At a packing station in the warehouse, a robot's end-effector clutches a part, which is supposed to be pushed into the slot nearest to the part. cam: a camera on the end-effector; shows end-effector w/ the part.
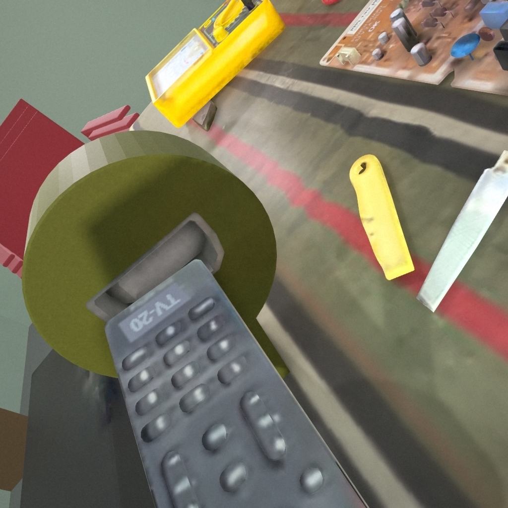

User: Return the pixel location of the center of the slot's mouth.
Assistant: (162, 279)

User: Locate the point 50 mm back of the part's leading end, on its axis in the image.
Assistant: (212, 406)

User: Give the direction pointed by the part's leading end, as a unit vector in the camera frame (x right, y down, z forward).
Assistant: [-0.44, -0.53, 0.72]

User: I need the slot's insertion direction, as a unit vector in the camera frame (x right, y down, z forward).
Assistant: [-0.36, -0.43, 0.83]

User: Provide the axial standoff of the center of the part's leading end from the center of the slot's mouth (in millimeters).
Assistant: 4.4 mm

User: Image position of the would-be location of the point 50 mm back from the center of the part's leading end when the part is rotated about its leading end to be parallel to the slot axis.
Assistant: (197, 393)

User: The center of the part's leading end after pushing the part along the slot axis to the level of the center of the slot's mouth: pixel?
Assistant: (161, 298)

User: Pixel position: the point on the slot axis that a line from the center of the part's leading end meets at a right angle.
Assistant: (164, 285)

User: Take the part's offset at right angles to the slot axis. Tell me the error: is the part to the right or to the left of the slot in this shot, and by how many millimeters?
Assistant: To the left, 2.9 millimeters

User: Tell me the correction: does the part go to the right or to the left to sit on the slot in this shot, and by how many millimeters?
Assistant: To the right, 2.9 millimeters

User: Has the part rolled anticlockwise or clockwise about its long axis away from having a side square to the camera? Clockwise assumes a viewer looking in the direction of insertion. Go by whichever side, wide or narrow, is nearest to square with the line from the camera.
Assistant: anticlockwise

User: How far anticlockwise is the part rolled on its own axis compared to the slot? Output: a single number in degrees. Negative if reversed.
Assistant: -5

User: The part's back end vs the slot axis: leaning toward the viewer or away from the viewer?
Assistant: away

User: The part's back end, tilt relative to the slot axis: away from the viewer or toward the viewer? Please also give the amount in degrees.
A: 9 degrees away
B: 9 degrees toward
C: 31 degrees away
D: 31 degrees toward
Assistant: A

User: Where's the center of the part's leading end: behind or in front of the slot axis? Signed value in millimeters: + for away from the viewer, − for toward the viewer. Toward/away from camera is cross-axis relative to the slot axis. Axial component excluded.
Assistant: 7.7

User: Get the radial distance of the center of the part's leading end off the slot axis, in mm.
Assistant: 8.2 mm
